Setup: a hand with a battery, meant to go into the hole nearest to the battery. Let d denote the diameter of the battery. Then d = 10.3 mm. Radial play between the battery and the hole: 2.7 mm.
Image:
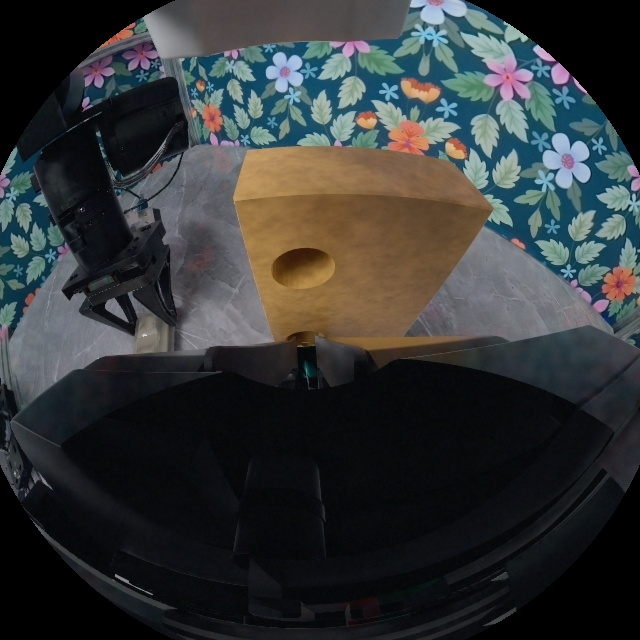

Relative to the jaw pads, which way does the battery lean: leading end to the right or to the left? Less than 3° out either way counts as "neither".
neither

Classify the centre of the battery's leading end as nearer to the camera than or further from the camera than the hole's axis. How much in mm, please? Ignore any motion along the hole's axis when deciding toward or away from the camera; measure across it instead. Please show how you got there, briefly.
Leading end at (305, 342), hole at (305, 339)
Gap along the axis ≈ 1.5 mm
Pushed straight in, it lands at (305, 338)
Its miss has a component of 0.6 px nearer to the camera
Scale that way ≈ 1.0 px/mm
Offset = 0.6 / 1.0 = 0.6 mm
So: 0.6 mm nearer

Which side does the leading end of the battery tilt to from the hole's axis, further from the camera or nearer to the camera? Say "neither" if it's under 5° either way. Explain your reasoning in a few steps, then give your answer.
If it were straight, the battery would be seen about 68° from end-on
It's seen about 94° from end-on
Its tail end leans 94 - 68 = 26° further from the camera, so its leading end points nearer to the camera
So: nearer

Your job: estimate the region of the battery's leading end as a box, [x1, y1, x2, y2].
[293, 341, 318, 343]

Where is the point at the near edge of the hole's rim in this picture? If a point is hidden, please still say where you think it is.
(304, 331)

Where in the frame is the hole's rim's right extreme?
(324, 337)
